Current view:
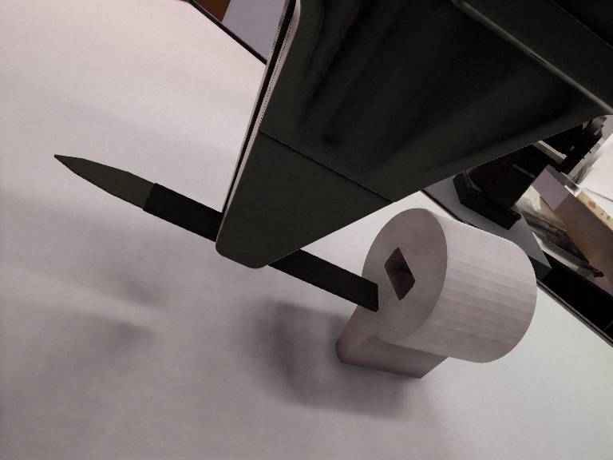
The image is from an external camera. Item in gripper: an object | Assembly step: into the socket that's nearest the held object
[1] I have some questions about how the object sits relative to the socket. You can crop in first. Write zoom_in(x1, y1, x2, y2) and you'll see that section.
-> zoom_in(250, 220, 450, 420)
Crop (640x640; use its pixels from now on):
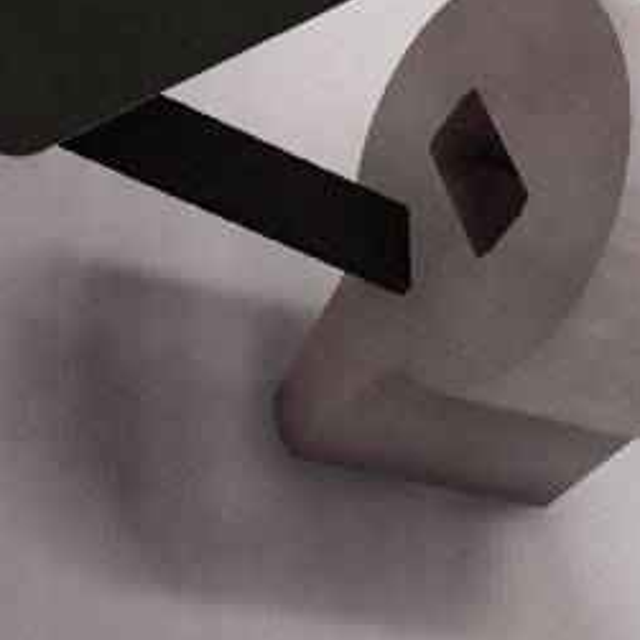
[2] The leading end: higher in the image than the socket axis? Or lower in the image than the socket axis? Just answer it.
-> Lower
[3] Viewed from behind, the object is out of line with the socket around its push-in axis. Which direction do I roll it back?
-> Counterclockwise
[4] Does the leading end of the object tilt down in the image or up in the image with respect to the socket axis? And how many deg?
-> 8° down
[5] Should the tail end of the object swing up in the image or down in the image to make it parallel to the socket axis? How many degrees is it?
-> 8° down
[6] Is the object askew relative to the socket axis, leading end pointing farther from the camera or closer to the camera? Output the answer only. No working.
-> Closer
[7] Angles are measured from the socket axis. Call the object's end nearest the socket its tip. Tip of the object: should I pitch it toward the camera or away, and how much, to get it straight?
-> Away, 6°
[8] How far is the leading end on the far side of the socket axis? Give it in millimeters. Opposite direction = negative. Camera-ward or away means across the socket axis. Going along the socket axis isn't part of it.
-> -0.7
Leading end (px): [406, 251]
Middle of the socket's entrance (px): [476, 171]
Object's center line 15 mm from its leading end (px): [244, 178]
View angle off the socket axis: 54°
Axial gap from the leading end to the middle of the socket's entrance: 4.9 mm
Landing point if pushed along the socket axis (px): [456, 265]
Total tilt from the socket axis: 10°
